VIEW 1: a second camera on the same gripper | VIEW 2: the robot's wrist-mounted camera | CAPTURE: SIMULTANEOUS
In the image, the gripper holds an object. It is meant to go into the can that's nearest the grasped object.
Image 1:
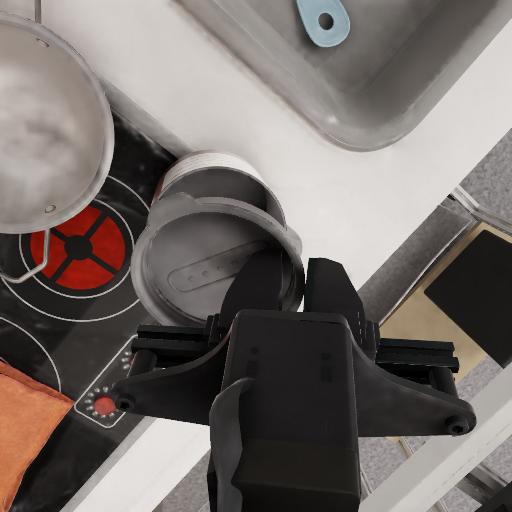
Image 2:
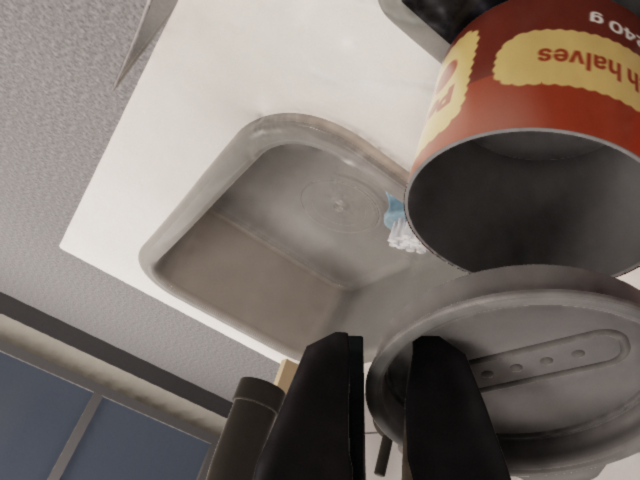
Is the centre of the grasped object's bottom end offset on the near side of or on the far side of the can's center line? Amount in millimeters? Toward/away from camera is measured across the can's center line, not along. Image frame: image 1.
Near side, 0.5 mm
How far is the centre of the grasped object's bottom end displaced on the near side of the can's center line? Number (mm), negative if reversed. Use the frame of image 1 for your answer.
0.5
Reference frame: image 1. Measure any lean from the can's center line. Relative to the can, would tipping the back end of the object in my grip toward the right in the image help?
Yes
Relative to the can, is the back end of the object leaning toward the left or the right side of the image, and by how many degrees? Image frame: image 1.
Toward the left side, 14 degrees
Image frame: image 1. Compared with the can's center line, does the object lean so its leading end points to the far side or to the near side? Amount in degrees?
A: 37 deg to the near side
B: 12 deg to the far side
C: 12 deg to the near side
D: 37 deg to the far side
C
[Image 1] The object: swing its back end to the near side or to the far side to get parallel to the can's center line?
Near side
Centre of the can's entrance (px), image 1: (217, 236)
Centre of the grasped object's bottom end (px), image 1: (220, 266)
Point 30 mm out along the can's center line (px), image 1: (221, 258)
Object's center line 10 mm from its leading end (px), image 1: (217, 281)
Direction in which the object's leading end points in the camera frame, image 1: [0.09, -0.56, 0.82]
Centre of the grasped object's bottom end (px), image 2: (515, 362)
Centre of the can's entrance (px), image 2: (527, 221)
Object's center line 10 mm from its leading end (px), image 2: (523, 401)
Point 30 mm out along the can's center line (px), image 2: (515, 322)
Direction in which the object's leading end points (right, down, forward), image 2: [0.10, -0.66, 0.75]
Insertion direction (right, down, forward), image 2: [0.29, -0.80, 0.52]
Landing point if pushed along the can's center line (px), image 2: (530, 222)
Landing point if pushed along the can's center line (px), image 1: (215, 235)
